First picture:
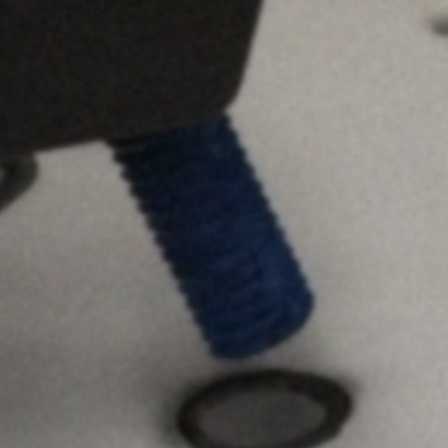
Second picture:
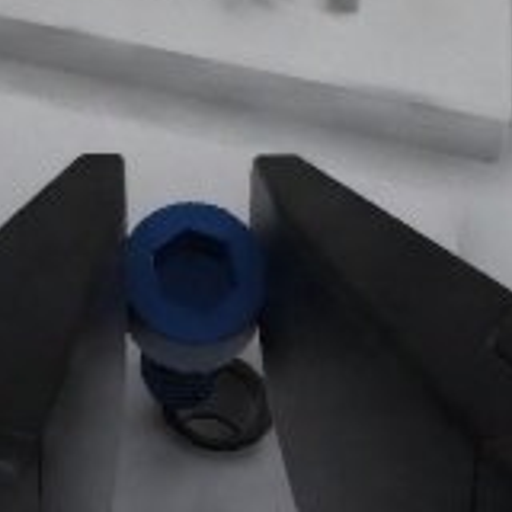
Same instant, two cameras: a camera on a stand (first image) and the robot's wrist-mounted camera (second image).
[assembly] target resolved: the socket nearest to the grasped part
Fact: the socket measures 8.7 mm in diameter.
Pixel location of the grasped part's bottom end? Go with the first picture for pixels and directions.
(263, 326)
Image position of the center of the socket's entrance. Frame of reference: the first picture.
(262, 413)
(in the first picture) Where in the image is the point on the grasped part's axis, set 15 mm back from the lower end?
(171, 139)
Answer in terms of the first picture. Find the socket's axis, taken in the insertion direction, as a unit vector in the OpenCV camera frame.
[0.01, 0.85, 0.53]
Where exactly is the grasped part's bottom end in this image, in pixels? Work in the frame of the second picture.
(179, 369)
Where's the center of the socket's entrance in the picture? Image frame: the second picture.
(215, 400)
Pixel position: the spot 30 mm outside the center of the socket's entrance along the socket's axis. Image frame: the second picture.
(245, 204)
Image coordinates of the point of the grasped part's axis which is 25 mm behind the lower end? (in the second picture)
(192, 282)
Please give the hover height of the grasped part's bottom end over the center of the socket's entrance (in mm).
4.4 mm
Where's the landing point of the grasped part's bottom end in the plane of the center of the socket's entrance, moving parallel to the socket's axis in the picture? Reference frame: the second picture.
(176, 394)
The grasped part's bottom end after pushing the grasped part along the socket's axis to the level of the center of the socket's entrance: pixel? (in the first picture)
(268, 382)
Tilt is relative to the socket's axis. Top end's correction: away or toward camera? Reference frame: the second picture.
away
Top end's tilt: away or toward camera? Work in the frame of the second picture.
toward
